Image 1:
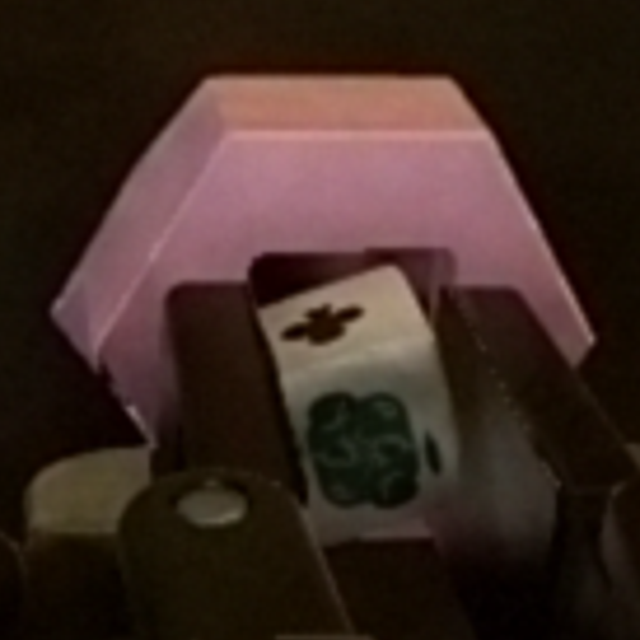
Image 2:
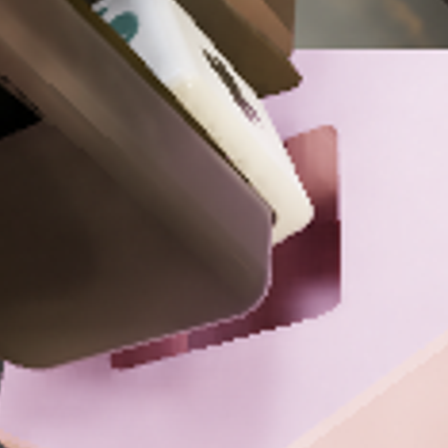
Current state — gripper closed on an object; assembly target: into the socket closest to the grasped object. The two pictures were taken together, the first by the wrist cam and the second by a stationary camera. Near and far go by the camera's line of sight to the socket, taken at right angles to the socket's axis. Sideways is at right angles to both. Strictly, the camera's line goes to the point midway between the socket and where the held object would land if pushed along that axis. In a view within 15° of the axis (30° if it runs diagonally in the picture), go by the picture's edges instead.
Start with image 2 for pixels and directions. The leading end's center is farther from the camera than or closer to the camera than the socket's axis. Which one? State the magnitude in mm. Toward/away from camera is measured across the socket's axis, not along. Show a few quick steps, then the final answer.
Image 2: leading end at (197, 216), socket at (223, 246)
Image 1: leading end at (331, 368), socket at (348, 347)
Let g be the gap along the axis, d the offset away from image 2's camera, and s the offset to the right in image 2
s ≈ 0.1 mm
In image 2 it looks 2.9 mm out along the axis: 0.78 g + 0.62 d = 2.9
In image 1 it looks -2.0 mm across the axis (right is positive): -0.98 d - 0.18 s = -2.0
Solving: g = 2.1 mm, d = 2.0 mm
Final answer: 2.0 mm farther
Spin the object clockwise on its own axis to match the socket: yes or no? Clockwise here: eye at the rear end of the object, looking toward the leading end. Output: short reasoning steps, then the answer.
Across its leading end, its midline runs from (106, 272) to (294, 157)
Matched to the socket, that would run from (106, 249) to (298, 180)
So it's rolled about 18° counterclockwise
Final answer: Yes
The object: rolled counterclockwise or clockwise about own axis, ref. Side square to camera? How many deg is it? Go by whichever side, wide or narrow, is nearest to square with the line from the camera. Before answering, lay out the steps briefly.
Across its leading end, its midline runs from (106, 272) to (294, 157)
Square to the camera, that would run from (113, 289) to (283, 142)
So it's rolled about 16° clockwise
Final answer: 16° clockwise
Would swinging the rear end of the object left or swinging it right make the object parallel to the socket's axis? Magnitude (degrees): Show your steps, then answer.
Leading end at (197, 216)
10 mm back along its center line: (119, 132)
If it were straight, that would be at (120, 131)
The difference has a component of 1.7 px left
At about 14.26 px/mm, that's 1.7 / 14.26 = 0.1 mm
Its rear end leans asin(0.1 / 10) = 1° that way, so its leading end points right
Final answer: 1° right
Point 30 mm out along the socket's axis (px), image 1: (410, 507)
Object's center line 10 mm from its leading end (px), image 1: (349, 419)
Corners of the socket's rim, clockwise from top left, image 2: (130, 195), (343, 117), (340, 310), (102, 376)
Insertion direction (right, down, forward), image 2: [0.65, 0.62, 0.44]
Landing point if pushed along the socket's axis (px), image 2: (212, 232)
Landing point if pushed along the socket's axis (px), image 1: (328, 359)
